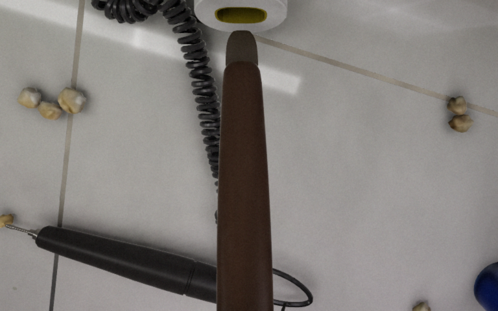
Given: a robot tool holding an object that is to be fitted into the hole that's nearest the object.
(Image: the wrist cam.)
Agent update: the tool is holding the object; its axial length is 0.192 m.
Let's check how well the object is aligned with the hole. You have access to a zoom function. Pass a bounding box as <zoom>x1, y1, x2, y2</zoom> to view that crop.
<zoom>180, 0, 340, 160</zoom>
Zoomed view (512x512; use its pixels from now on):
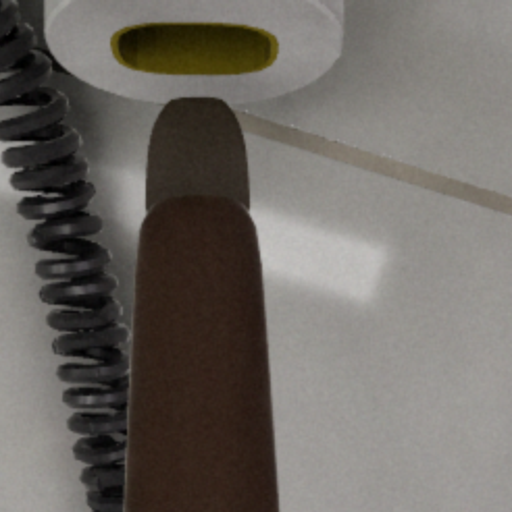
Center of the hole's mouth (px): [194, 50]
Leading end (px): [196, 99]
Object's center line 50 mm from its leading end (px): [199, 376]
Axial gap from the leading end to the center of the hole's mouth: 5.7 mm
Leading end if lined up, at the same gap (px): [194, 88]

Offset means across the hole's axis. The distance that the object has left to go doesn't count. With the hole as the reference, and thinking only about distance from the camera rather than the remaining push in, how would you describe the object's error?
Further from the camera than the target

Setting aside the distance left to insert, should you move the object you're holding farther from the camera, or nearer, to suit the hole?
Nearer

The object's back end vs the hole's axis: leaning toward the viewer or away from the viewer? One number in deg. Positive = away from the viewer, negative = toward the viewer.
-27

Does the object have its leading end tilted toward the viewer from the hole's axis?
No

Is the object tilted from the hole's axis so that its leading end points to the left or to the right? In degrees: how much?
Left, 1°

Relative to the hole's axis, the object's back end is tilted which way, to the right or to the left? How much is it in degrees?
Right, 1°
